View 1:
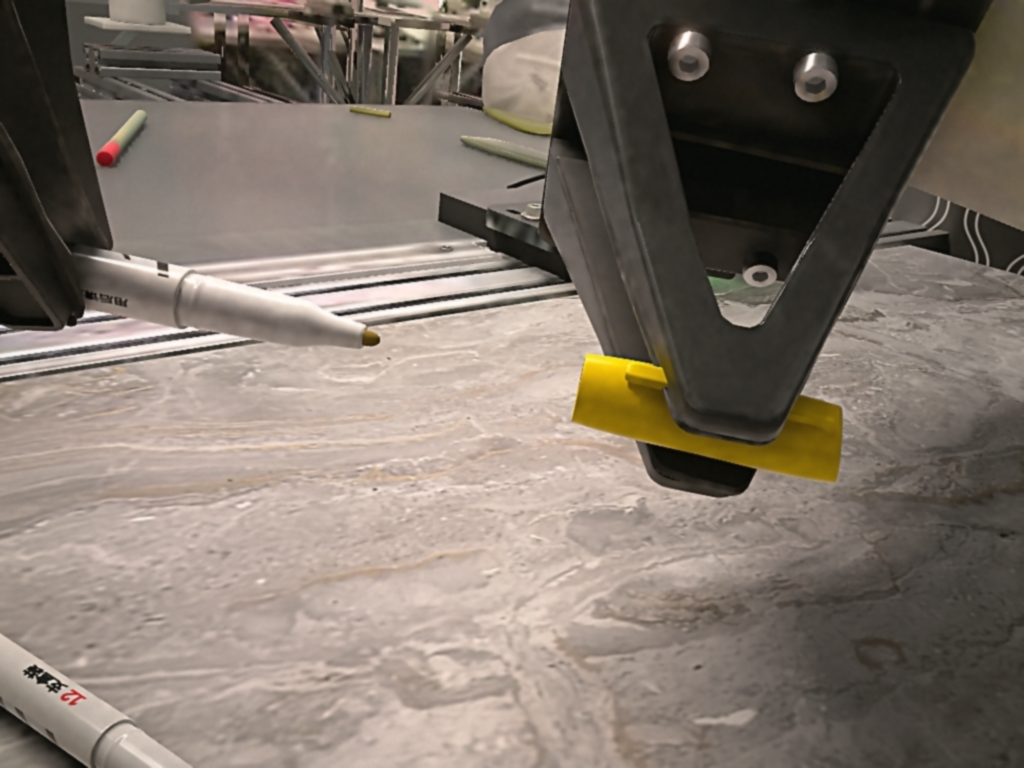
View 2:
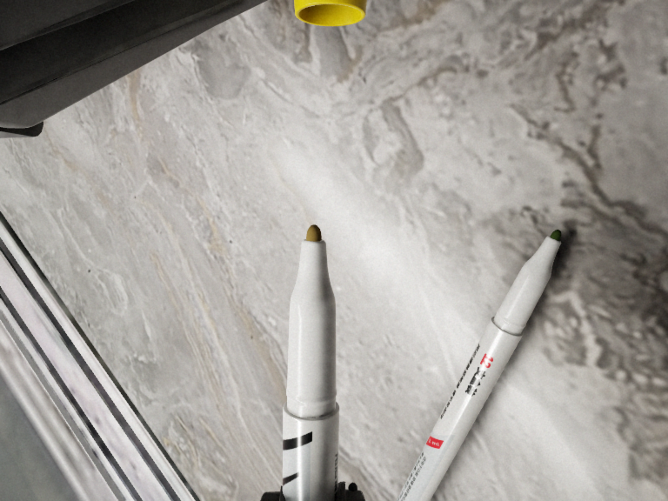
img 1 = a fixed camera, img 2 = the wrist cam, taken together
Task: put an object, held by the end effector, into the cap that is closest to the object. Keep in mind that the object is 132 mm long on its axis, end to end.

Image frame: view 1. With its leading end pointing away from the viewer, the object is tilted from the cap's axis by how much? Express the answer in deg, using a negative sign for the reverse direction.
-1.3

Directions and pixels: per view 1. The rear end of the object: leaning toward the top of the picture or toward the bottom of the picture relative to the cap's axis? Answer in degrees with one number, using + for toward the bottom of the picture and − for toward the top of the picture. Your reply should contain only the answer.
+0.1

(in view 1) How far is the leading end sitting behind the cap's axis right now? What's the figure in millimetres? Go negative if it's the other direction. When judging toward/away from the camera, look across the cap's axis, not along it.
+3.4

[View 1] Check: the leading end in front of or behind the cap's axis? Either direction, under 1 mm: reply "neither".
behind
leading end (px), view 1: (380, 340)
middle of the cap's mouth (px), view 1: (578, 387)
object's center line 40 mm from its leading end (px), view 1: (144, 289)
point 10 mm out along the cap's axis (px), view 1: (515, 373)
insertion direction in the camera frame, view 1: [0.98, 0.21, -0.06]
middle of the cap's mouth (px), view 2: (330, 15)
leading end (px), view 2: (314, 224)
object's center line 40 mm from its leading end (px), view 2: (310, 446)
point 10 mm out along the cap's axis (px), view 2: (329, 82)
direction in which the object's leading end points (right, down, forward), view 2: [0.02, -0.99, -0.15]
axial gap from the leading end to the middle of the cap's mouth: 32.4 mm
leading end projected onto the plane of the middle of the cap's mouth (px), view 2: (314, 20)
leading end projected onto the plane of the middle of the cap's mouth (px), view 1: (578, 384)

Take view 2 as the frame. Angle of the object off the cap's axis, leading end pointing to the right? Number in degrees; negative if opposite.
+0.7
